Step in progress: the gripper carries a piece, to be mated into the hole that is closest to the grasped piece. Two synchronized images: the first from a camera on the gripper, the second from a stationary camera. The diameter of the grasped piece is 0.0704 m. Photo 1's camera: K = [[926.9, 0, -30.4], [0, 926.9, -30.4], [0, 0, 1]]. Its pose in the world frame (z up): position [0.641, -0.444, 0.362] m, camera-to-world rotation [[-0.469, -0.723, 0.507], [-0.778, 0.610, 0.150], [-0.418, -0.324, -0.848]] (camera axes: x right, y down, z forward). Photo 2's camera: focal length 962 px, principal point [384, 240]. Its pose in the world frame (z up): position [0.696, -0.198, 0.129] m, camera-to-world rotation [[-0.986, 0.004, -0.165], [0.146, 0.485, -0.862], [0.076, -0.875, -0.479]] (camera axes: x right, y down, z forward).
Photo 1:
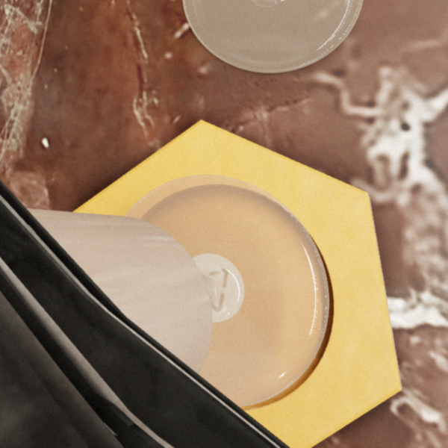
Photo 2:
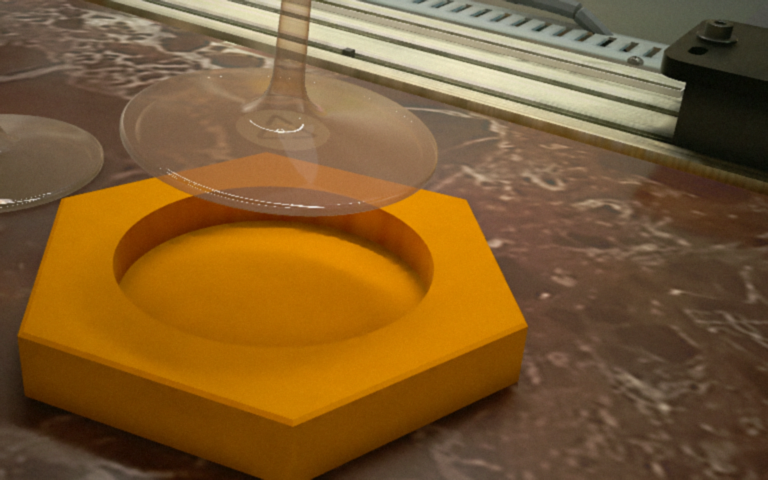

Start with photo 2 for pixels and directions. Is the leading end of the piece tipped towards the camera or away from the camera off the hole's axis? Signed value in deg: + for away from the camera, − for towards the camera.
2.6
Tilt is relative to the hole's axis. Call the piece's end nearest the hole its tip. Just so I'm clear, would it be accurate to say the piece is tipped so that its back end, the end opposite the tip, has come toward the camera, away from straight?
Yes
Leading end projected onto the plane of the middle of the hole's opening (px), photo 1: [228, 290]
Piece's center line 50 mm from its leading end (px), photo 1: [175, 296]
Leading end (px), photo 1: [212, 287]
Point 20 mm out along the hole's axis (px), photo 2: [278, 178]
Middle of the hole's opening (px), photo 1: [219, 293]
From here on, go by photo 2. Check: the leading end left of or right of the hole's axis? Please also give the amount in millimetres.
Right, 0.6 mm
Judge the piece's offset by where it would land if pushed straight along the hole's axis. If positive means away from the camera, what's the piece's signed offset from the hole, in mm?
+3.2 mm
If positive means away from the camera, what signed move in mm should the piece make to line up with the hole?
-3.2 mm
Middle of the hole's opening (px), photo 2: [276, 255]
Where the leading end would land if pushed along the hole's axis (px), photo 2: [279, 248]
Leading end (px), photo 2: [282, 137]
